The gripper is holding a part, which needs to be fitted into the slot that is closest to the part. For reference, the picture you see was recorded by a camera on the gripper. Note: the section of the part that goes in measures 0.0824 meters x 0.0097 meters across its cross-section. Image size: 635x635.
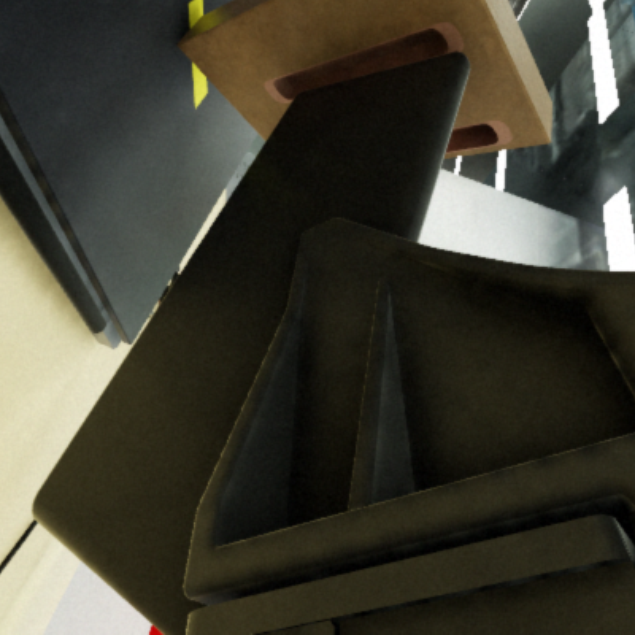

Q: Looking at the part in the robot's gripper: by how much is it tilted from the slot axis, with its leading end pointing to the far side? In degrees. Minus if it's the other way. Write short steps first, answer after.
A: Leading end at (375,79)
50 mm back along its center line: (329,169)
If it were straight, that would be at (337,173)
The difference has a component of 0.8 px to the near side
At about 1.61 px/mm, that's 0.8 / 1.61 = 0.5 mm
Its tail end leans asin(0.5 / 50) = 1° that way, so its leading end points to the far side
Answer: +1
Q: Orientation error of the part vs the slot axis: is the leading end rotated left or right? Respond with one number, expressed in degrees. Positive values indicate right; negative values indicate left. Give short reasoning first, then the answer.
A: Leading end at (375,79)
50 mm back along its center line: (329,169)
If it were straight, that would be at (337,173)
The difference has a component of 9.0 px left
At about 2.9 px/mm, that's 9.0 / 2.9 = 3.1 mm
Its tail end leans asin(3.1 / 50) = 4° that way, so its leading end points right
Answer: +4
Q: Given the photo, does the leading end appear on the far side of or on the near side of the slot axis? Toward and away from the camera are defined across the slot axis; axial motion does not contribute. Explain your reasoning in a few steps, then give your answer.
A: Leading end at (375,79), slot at (351,69)
Gap along the axis ≈ 3.0 mm
Pushed straight in, it lands at (377,74)
Its miss has a component of 5.6 px to the near side
Scale that way ≈ 1.74 px/mm
Offset = 5.6 / 1.74 = 3.2 mm
Answer: near side
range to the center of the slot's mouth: 20.0 cm
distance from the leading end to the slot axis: 11.4 mm
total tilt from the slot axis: 4°
